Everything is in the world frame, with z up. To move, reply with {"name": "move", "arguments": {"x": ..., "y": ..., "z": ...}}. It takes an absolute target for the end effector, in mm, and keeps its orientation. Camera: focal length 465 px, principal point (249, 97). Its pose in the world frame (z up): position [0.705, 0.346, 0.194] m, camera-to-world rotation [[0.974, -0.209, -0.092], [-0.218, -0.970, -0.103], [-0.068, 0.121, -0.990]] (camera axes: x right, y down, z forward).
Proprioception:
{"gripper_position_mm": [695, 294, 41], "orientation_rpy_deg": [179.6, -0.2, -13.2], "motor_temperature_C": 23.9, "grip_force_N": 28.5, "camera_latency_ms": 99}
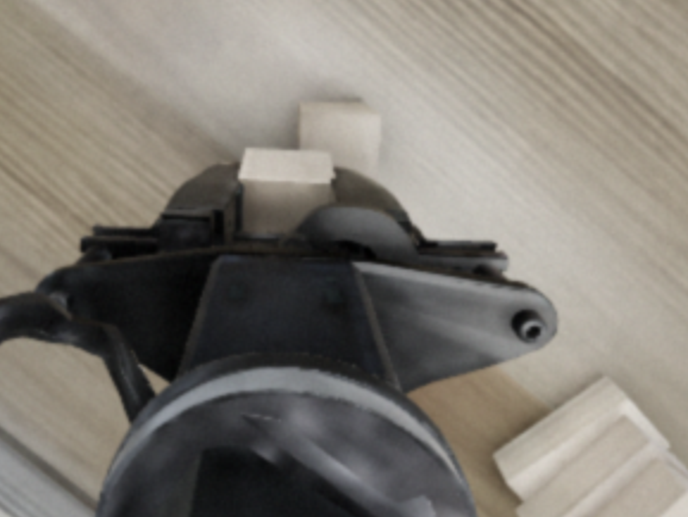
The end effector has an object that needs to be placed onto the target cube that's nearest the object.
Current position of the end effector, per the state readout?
[695, 294, 41]

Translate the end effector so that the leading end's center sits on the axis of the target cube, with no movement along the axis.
{"name": "move", "arguments": {"x": 716, "y": 301, "z": 41}}

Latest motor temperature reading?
23.9 C
